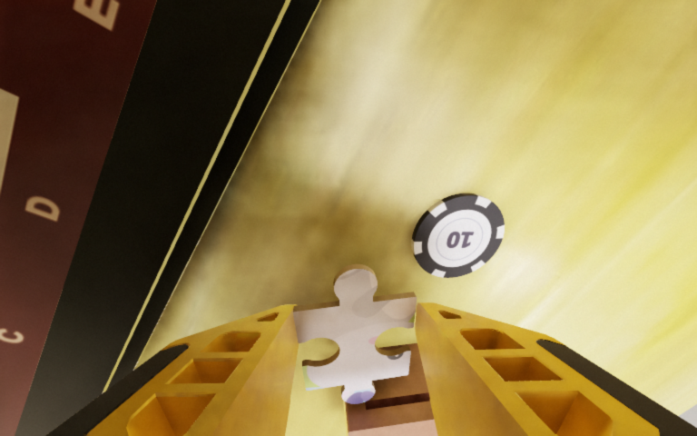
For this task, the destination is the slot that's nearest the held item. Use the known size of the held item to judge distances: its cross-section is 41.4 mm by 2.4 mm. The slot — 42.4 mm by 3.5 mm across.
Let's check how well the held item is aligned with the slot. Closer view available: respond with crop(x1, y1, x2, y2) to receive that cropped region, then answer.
crop(200, 76, 560, 436)
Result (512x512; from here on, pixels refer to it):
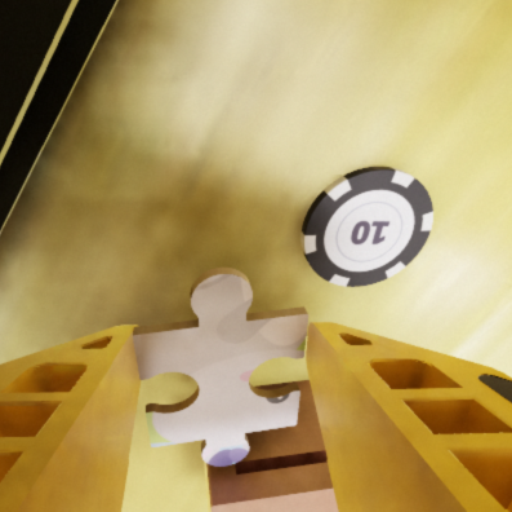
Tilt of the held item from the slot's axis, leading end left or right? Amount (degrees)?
0.2° left
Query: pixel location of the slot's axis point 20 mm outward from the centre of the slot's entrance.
(308, 416)
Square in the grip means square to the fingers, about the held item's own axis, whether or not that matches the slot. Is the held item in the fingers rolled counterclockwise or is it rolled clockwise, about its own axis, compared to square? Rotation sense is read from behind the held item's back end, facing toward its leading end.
Counterclockwise
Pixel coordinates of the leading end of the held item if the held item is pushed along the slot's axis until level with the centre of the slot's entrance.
(225, 467)
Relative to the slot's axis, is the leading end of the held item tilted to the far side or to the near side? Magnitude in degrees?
1.2° to the far side
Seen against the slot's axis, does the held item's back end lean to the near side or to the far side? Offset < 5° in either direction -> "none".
none
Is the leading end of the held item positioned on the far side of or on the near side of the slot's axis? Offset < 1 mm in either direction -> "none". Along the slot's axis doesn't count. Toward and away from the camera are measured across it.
Near side
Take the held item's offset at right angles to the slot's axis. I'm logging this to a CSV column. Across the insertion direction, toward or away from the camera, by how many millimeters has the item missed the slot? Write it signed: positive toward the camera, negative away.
6.2
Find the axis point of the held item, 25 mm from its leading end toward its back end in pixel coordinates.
(224, 407)
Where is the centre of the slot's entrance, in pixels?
(303, 459)
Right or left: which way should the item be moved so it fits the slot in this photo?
right
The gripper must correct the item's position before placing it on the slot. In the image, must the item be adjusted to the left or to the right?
To the right
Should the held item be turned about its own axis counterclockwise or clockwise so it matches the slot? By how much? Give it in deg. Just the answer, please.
1.3° clockwise
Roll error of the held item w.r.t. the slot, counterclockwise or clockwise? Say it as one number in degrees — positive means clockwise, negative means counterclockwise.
-1.3
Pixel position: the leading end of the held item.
(225, 461)
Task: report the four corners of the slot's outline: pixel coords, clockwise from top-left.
(234, 462), (366, 444), (372, 455), (236, 474)
